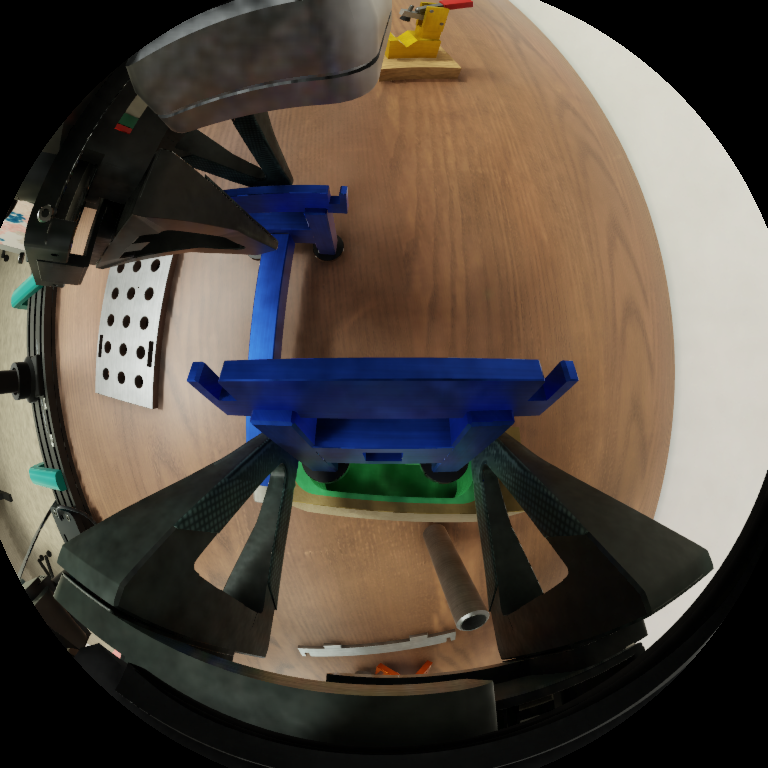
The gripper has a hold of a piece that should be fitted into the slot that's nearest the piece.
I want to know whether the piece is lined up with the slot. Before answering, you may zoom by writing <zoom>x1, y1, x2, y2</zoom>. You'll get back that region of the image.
<zoom>170, 230, 530, 590</zoom>
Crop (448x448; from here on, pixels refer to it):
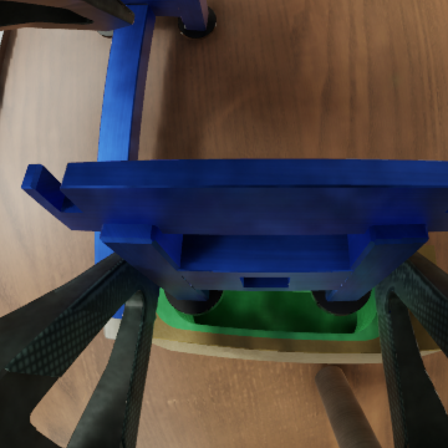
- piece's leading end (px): (267, 287)
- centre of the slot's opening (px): (273, 297)
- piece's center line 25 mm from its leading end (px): (266, 269)
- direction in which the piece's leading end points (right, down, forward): [0.02, 0.46, 0.89]
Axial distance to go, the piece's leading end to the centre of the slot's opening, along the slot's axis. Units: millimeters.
Can't tell exactly when looking along the axis: probably 1 to 15 mm. A side view would help.
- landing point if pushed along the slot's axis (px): (267, 290)
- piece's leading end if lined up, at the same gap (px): (273, 294)
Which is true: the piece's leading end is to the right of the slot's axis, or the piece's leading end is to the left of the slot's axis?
left
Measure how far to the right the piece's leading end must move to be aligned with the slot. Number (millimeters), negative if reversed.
+2.2
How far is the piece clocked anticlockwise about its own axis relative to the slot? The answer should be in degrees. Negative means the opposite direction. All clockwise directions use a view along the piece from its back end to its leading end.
+4
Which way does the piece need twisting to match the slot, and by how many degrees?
Clockwise, 4°
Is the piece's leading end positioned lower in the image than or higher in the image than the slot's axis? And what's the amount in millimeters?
2.7 mm higher
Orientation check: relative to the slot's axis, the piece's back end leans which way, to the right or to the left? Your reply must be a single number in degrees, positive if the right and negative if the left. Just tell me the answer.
+1
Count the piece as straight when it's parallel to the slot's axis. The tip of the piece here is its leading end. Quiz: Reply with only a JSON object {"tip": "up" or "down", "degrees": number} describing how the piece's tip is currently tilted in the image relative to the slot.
{"tip": "up", "degrees": 4}
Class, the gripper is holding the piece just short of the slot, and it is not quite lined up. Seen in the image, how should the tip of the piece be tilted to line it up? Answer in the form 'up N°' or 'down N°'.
down 4°
